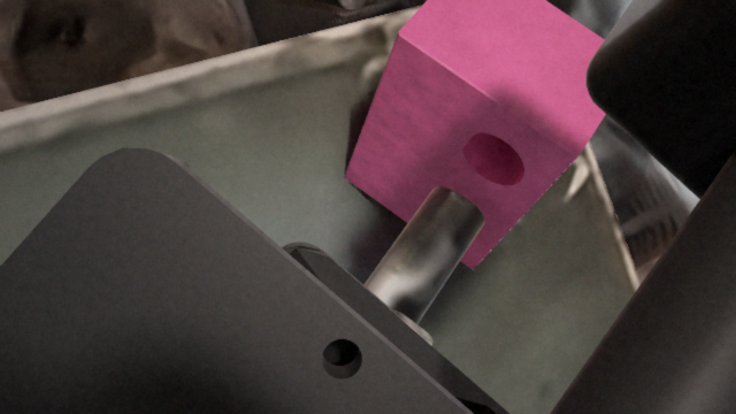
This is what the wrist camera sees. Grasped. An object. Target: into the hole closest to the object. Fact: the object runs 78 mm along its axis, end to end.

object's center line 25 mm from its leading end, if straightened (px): (406,277)
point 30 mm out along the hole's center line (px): (434,240)
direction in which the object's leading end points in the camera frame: [0.57, -0.76, 0.32]

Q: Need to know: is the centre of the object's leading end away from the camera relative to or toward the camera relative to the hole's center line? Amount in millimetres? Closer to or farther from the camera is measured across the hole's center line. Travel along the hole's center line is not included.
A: 0 mm
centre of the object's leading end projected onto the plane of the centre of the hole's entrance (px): (492,158)
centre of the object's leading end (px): (458,205)
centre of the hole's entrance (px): (492,159)
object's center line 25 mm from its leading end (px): (404,283)

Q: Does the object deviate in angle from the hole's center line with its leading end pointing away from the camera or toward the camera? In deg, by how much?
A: toward, 9 degrees

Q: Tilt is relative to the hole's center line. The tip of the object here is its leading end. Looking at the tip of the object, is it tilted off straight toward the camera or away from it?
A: Toward
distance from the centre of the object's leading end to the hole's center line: 0 mm
